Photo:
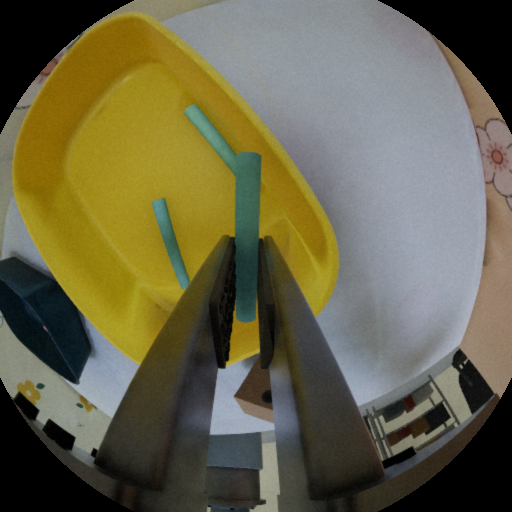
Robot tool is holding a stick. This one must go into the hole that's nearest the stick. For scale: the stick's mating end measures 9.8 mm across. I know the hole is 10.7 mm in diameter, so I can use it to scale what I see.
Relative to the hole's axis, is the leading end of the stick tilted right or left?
left

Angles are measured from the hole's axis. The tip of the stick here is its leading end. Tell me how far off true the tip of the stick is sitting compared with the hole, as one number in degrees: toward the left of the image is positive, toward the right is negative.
15°

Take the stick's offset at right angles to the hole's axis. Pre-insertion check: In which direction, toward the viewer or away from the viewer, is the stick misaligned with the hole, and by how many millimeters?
Toward the viewer, 5.1 mm

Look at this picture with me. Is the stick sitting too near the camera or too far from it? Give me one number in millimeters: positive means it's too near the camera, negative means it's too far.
+5.1 mm

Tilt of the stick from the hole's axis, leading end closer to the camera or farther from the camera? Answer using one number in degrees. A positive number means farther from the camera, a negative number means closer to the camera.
-9
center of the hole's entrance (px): [269, 396]
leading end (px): [245, 318]
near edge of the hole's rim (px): [271, 401]
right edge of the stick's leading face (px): [255, 317]
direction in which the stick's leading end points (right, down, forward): [-0.02, 0.98, 0.18]
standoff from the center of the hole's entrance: 90.8 mm
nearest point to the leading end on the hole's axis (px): [242, 312]
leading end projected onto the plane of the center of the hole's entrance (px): [272, 401]
